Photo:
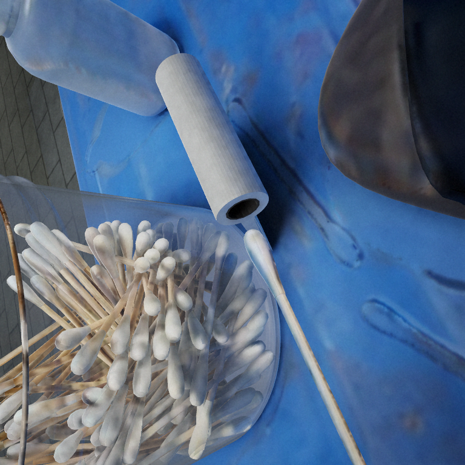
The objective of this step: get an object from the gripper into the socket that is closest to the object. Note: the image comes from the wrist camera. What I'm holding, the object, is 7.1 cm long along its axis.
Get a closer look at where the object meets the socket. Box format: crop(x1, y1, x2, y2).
crop(120, 150, 350, 380)
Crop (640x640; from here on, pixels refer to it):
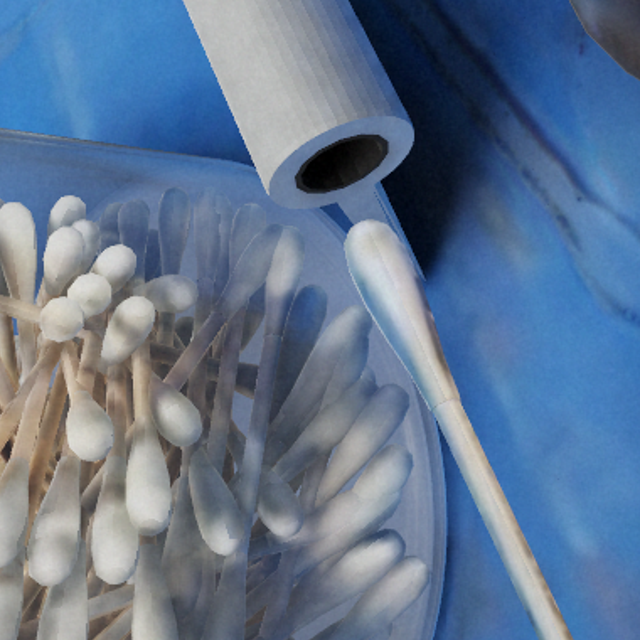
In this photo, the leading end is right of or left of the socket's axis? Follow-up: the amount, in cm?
0.07 cm left
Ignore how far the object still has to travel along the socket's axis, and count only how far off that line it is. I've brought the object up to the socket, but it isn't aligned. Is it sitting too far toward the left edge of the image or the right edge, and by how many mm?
The left edge, 0.7 mm
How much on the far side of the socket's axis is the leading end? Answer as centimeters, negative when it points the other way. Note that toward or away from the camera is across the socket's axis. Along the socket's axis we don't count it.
-0.46
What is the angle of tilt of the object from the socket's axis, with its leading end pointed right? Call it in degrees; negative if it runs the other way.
0
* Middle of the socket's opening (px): (342, 164)
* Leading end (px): (361, 225)
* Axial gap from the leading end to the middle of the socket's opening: 0.75 cm
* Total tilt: 0 deg
